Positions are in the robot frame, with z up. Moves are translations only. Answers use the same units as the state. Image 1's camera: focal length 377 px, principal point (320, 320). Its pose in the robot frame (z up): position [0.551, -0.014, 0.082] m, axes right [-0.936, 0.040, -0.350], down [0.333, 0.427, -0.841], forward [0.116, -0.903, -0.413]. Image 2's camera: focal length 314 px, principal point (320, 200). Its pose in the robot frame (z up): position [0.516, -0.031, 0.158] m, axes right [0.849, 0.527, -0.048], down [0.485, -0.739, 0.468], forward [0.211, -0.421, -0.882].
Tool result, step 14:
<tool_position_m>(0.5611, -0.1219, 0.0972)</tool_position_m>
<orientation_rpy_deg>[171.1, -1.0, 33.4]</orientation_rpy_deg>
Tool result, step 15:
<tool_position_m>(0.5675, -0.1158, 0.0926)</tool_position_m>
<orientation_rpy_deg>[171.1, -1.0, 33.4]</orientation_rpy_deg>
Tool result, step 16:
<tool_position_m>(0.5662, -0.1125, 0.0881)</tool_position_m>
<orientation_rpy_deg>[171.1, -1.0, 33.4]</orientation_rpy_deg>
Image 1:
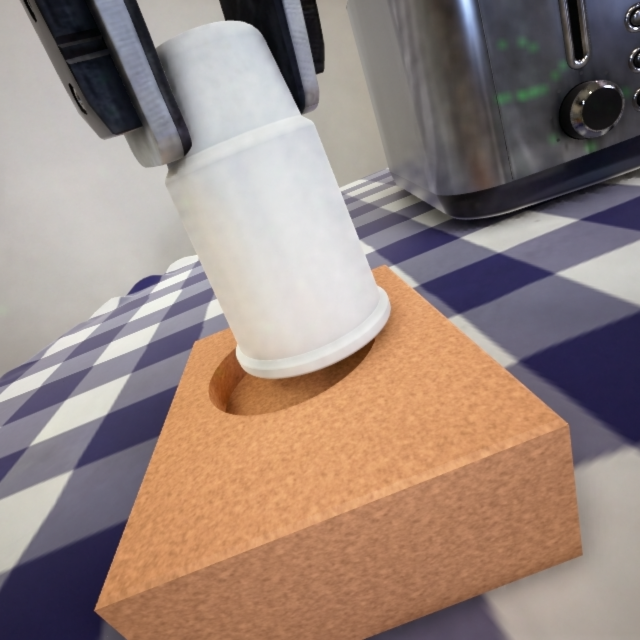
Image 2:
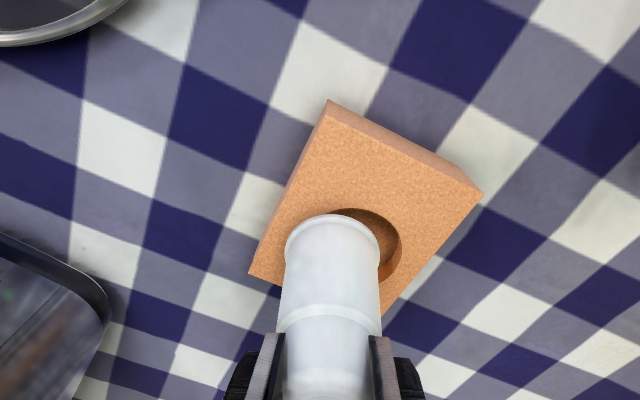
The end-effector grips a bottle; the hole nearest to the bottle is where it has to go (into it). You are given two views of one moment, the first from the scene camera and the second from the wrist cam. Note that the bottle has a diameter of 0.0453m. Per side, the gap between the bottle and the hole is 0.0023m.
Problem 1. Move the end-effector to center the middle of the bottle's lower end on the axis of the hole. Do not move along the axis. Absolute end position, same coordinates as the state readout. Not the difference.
(0.5740, -0.1083, 0.0881)
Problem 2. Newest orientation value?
[171.1, -1.0, 33.4]
